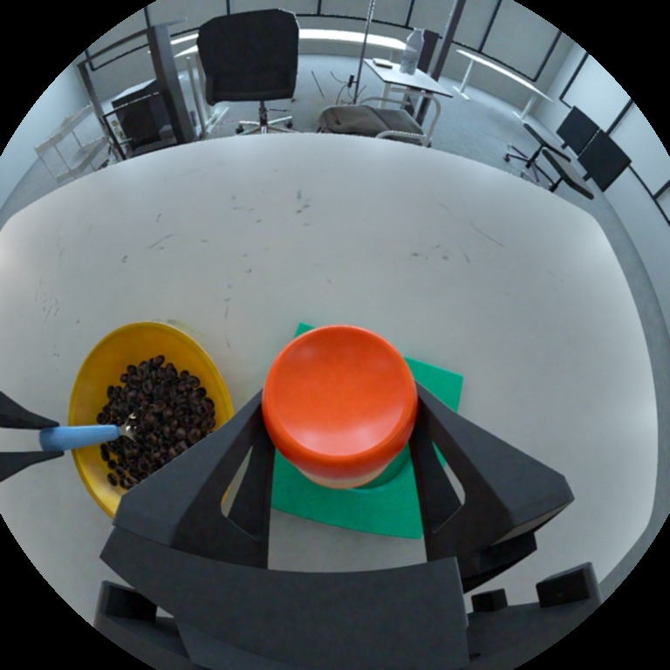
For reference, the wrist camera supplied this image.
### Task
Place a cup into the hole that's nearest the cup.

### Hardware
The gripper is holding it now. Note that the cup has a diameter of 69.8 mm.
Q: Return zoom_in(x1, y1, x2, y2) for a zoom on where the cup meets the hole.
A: zoom_in(180, 280, 440, 540)
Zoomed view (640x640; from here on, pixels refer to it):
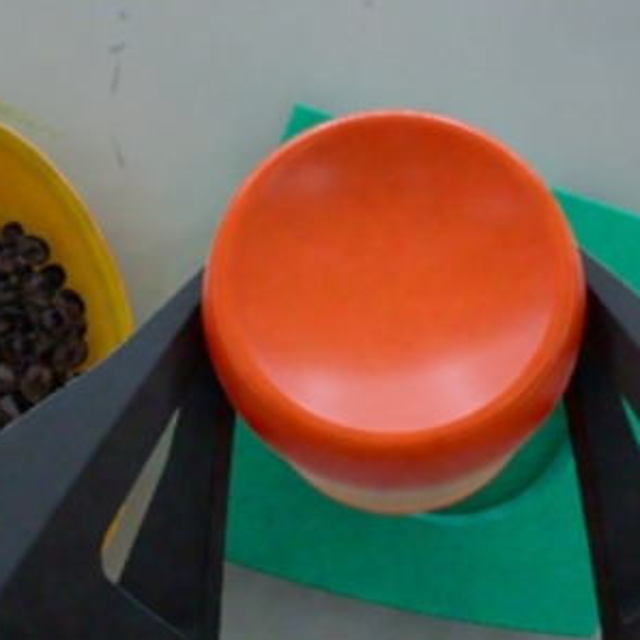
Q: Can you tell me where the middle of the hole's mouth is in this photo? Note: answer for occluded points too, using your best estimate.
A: [468, 403]
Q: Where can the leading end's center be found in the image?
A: [398, 378]
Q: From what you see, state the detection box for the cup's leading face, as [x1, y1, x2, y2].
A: [263, 252, 535, 513]
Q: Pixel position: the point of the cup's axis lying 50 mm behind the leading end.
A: [395, 332]
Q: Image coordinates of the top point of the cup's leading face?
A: [398, 252]
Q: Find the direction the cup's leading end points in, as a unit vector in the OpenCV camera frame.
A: [0.03, 0.52, 0.85]
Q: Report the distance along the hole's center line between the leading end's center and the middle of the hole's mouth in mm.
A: Can't tell exactly from nearly end-on: about 3 to 22 mm. A side view would settle it.
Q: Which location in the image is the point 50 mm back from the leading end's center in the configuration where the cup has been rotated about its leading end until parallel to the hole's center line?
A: [432, 390]
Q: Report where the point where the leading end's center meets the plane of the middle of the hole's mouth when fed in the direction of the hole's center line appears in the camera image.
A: [394, 377]
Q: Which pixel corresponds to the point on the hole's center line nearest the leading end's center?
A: [477, 405]
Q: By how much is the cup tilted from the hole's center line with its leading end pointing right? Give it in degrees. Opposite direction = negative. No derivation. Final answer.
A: 7.3
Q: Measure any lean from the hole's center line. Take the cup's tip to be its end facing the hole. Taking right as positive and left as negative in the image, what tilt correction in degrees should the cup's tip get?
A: -7.3°
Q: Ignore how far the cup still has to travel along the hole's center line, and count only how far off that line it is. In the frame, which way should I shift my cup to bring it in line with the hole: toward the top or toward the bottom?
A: bottom
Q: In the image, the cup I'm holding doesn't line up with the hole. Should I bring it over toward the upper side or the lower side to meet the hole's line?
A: lower
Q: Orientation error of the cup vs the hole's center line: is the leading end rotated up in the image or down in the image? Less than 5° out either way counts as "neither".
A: Down
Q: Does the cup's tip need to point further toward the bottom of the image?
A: No
